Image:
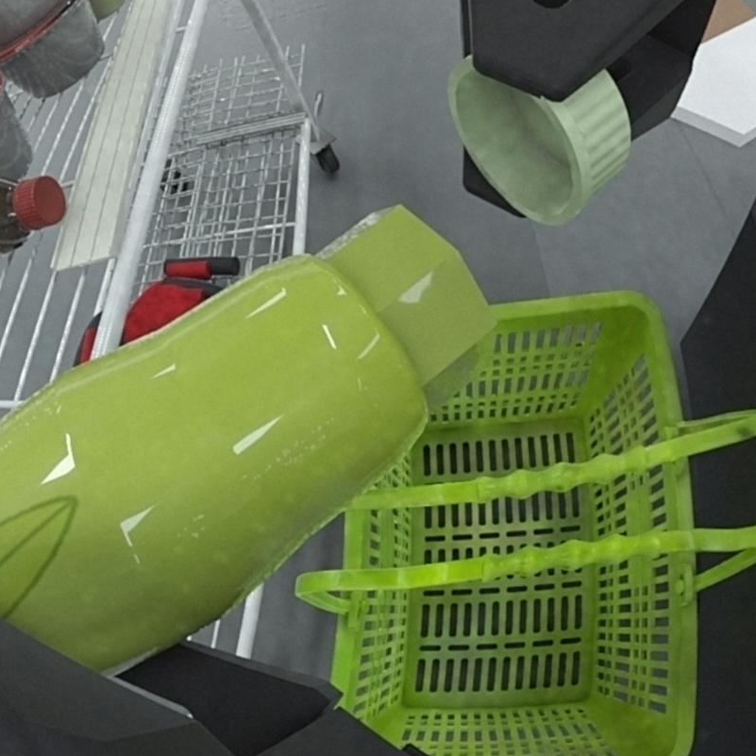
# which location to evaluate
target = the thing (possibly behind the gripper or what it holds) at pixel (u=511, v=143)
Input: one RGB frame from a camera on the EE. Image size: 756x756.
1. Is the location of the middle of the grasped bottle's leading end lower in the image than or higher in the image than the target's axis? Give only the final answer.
lower
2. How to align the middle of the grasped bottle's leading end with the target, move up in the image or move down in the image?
up
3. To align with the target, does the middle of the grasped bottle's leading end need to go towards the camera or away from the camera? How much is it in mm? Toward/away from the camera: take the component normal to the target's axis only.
away, 10.6 mm
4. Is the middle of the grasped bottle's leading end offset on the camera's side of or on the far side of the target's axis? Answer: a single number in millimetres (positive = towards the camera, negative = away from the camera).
10.6
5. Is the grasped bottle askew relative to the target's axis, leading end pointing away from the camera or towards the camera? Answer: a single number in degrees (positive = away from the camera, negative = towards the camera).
5
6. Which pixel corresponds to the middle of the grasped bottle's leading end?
[433, 284]
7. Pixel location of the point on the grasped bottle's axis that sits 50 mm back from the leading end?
[140, 497]
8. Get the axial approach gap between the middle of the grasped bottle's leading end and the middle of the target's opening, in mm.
30.3 mm
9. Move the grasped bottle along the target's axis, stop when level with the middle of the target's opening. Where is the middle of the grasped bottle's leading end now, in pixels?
[574, 174]
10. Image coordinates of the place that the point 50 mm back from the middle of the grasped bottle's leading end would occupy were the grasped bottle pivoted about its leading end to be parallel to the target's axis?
[140, 483]
